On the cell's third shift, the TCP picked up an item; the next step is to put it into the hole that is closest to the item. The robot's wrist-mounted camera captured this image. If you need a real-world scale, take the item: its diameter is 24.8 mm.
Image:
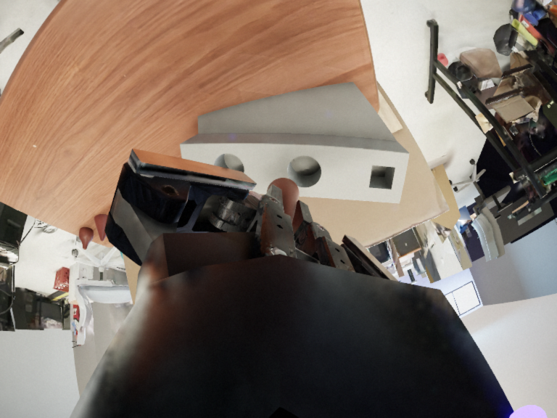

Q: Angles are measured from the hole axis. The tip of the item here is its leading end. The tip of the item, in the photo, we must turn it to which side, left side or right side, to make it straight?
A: right
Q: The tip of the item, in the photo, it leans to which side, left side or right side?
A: left
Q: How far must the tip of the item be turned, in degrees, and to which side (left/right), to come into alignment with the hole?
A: 7 degrees, right
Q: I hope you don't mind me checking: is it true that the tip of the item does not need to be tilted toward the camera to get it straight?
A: No
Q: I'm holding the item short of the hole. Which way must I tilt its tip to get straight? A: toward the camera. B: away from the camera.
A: A
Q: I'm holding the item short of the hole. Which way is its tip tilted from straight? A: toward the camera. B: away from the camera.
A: B
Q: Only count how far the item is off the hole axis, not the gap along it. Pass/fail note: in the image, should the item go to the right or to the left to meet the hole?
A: To the right
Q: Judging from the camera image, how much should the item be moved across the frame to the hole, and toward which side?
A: 12.2 mm toward the right
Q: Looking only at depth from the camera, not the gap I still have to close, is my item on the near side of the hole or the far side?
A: It's on the far side.
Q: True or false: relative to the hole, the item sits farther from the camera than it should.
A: True
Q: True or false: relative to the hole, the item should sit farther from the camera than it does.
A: False
